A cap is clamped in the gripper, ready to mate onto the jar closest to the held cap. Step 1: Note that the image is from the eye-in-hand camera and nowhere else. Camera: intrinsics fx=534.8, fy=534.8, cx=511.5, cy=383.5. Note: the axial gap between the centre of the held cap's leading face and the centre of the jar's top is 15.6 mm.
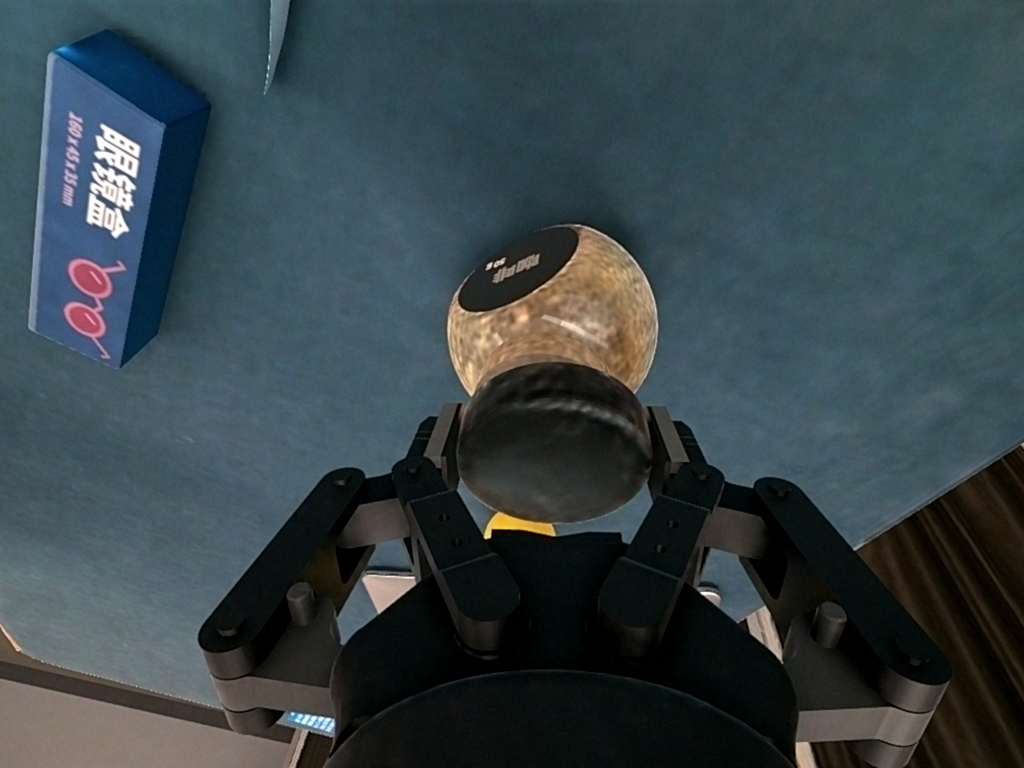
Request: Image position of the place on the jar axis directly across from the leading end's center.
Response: (540, 440)
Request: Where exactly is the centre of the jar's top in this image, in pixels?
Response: (543, 410)
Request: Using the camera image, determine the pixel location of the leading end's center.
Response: (553, 432)
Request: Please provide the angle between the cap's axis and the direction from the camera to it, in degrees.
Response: 46
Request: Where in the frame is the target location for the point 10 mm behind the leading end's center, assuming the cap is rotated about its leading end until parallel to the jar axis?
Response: (551, 453)
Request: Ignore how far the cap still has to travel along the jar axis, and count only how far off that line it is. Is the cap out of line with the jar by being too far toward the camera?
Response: Yes
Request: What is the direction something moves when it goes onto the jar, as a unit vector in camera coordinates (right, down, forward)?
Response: [0.11, -0.64, 0.76]
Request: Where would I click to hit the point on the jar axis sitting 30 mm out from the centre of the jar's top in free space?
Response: (537, 471)
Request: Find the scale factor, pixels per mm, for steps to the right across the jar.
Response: 2.6
